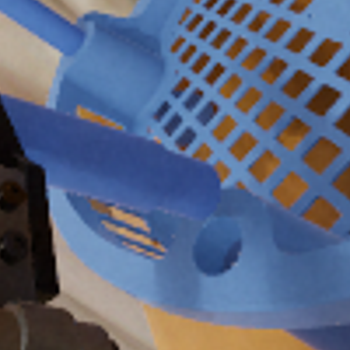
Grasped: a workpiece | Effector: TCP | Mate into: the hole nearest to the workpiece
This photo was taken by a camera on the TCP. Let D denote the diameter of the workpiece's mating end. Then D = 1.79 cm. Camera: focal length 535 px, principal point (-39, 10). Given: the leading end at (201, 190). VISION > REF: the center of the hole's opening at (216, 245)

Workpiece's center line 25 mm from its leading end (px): (134, 171)
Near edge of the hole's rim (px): (236, 259)
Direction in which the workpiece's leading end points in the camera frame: [0.91, 0.32, 0.26]
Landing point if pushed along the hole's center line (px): (230, 209)
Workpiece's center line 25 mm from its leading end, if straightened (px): (138, 149)
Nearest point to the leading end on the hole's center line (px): (186, 226)
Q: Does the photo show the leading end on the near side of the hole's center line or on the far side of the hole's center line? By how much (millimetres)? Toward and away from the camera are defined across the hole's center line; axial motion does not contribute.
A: 2.4 mm to the far side
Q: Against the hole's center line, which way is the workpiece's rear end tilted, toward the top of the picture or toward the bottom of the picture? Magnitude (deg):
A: 14 degrees down
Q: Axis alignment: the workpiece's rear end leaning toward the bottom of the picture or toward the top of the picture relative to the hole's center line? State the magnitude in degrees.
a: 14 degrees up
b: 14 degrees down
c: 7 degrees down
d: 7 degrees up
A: b
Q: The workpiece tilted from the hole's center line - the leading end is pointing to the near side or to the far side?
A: Far side
